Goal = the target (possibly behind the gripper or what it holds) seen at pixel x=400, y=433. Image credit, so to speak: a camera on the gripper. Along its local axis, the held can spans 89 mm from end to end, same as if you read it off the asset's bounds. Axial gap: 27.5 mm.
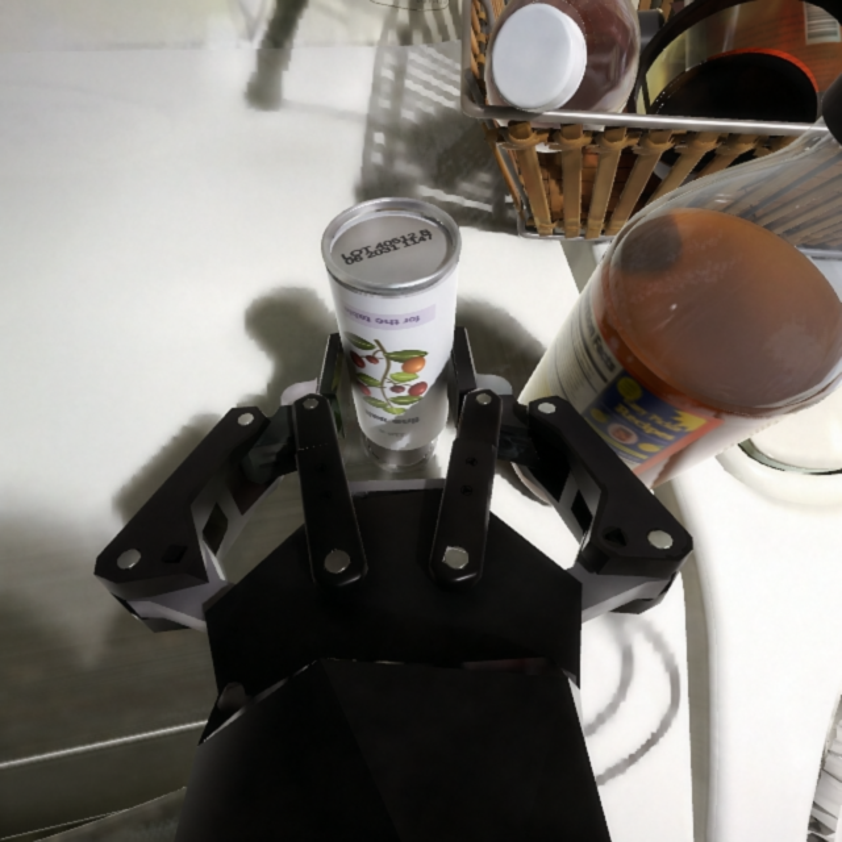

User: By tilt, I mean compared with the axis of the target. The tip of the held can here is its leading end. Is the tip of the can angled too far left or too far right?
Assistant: Too far right
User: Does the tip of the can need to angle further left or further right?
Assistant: Further left
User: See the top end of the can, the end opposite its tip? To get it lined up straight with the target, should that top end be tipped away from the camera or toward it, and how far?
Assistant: Toward the camera, 8.5 degrees.
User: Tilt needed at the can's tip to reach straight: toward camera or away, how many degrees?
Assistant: Away, 8.5°
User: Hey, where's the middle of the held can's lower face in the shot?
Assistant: (402, 411)
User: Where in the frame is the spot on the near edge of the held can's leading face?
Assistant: (397, 450)
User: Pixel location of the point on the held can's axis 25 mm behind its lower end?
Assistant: (400, 376)
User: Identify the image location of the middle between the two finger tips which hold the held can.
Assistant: (399, 349)
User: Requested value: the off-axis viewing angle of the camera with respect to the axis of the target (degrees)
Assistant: 22.3°
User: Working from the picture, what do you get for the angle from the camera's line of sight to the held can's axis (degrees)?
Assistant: 34.0°
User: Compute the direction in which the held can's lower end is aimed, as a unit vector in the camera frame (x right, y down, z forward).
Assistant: [0.01, 0.54, 0.84]
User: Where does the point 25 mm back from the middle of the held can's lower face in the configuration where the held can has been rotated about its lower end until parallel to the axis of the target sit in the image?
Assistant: (406, 384)
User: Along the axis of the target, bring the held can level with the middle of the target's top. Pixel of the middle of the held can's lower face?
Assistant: (399, 434)
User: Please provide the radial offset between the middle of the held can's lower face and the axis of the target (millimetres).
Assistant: 1 mm
